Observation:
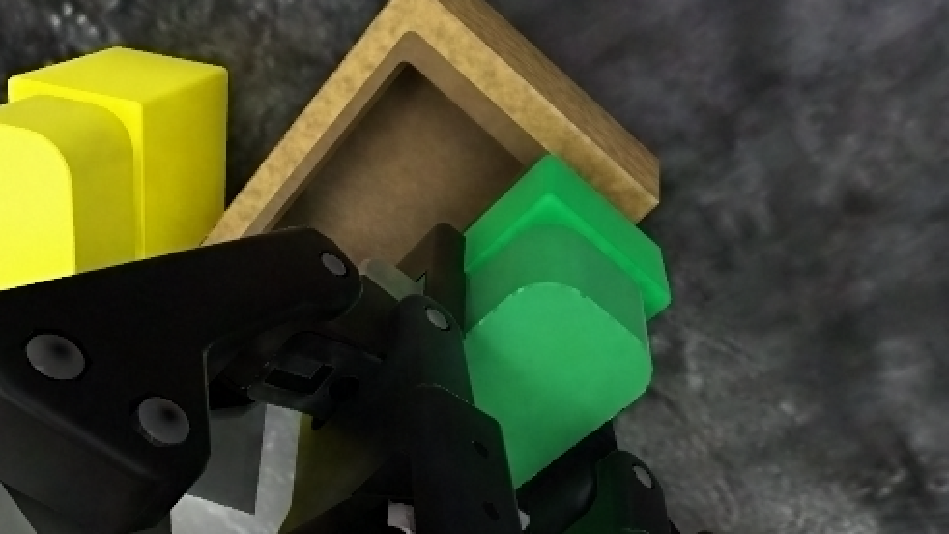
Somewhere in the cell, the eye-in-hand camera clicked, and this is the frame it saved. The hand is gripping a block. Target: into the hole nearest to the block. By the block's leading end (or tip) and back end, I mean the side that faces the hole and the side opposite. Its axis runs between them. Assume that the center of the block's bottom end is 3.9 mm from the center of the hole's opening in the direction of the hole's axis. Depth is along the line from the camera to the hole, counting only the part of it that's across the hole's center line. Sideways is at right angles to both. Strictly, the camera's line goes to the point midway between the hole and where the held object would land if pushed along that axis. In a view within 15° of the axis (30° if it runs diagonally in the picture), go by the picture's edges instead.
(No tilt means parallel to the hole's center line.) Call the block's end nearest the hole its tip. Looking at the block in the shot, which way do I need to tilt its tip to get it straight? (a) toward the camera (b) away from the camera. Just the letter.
b
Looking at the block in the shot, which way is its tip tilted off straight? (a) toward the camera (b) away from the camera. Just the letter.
a
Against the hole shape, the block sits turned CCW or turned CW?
CW
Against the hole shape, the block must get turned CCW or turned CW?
CCW
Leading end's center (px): (499, 298)
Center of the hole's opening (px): (371, 222)
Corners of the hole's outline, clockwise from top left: (403, 57), (531, 171), (344, 363), (232, 267)
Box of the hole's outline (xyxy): [232, 57, 531, 363]
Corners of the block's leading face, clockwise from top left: (351, 341), (549, 150), (664, 250), (458, 421)
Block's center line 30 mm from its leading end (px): (488, 390)
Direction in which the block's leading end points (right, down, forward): [0.10, -0.44, 0.89]
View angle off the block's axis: 33 degrees
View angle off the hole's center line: 29 degrees
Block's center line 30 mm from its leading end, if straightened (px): (469, 375)
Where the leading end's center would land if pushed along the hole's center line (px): (503, 290)
